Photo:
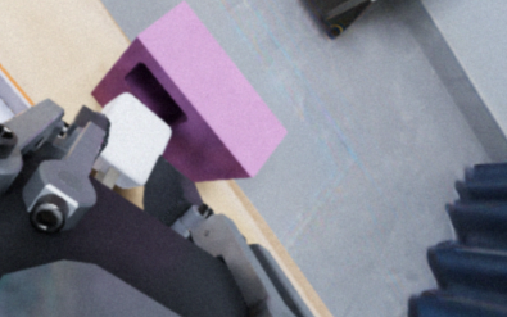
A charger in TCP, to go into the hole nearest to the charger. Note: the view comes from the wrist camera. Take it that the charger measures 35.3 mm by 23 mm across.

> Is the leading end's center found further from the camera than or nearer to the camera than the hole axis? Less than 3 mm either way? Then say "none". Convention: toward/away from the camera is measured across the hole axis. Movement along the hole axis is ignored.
Further

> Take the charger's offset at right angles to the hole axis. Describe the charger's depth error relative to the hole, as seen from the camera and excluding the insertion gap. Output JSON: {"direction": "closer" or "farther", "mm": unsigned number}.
{"direction": "farther", "mm": 10.8}

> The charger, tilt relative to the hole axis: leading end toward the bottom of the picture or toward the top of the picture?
Up

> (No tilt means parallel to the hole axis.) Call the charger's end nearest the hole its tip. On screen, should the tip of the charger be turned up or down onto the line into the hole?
down

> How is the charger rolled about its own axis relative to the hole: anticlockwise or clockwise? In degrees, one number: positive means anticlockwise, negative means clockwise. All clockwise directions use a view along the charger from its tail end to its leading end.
-5.1

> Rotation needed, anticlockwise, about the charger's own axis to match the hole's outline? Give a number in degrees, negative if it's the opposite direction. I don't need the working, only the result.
5.1

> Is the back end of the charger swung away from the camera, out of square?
No

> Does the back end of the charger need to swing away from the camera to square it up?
Yes

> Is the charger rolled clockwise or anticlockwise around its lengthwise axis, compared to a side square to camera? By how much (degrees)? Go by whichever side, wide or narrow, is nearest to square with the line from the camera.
Clockwise, 19.6°

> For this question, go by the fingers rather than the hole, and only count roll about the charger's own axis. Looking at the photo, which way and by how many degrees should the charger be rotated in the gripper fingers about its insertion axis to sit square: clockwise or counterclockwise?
counterclockwise, 6.6°

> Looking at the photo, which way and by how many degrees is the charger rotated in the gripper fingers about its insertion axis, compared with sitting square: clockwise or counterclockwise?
clockwise, 6.6°

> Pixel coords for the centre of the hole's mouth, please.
(154, 97)

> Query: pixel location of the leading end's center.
(140, 114)

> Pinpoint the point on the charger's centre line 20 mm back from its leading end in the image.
(124, 143)

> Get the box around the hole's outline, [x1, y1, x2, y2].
[122, 59, 190, 130]

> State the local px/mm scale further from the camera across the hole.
1.0

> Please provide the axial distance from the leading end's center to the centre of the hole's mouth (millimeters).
7.0 mm

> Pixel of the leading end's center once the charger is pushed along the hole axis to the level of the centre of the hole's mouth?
(149, 106)

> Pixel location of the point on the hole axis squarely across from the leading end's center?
(145, 105)
